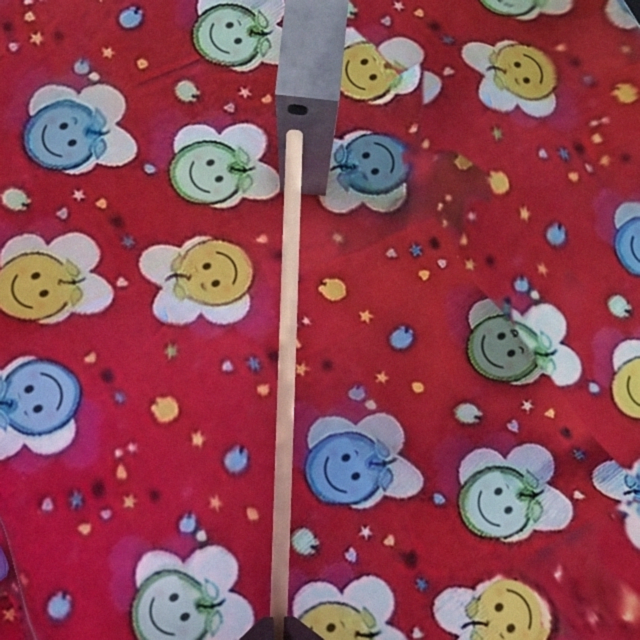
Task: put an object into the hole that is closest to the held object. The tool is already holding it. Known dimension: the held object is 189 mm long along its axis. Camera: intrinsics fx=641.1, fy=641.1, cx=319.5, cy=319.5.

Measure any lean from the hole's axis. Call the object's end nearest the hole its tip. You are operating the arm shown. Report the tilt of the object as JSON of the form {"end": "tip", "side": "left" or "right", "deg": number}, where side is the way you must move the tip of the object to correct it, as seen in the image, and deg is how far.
{"end": "tip", "side": "right", "deg": 4}

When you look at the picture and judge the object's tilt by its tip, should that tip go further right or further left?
The tip should go further right.

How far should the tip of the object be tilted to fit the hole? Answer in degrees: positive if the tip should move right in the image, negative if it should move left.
+4°

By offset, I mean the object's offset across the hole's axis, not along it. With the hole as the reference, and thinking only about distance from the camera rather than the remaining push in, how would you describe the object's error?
Further from the camera than the target

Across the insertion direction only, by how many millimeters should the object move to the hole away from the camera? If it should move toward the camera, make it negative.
-2 mm
